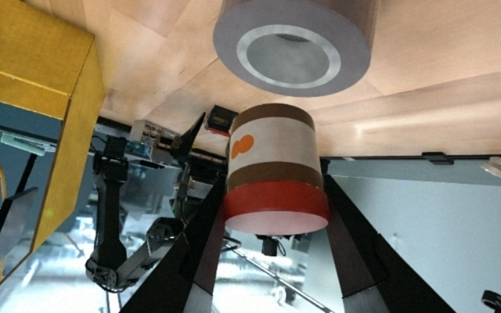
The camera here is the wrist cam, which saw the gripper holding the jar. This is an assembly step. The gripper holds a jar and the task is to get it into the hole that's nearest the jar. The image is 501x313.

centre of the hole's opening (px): (286, 62)
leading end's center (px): (272, 127)
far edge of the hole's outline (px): (282, 82)
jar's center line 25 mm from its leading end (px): (273, 169)
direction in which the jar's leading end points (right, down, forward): [0.02, -0.88, 0.48]
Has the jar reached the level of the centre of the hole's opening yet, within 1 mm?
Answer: no
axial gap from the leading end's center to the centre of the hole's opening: 39 mm
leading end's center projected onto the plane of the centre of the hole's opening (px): (287, 62)
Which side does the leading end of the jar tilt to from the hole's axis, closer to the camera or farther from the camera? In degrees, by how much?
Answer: 19° farther
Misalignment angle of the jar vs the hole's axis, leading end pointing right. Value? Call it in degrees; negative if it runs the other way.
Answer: -12
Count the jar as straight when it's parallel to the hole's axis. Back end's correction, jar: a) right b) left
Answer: b
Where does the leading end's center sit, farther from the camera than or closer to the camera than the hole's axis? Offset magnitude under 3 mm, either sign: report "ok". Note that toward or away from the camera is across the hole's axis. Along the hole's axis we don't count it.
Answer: ok
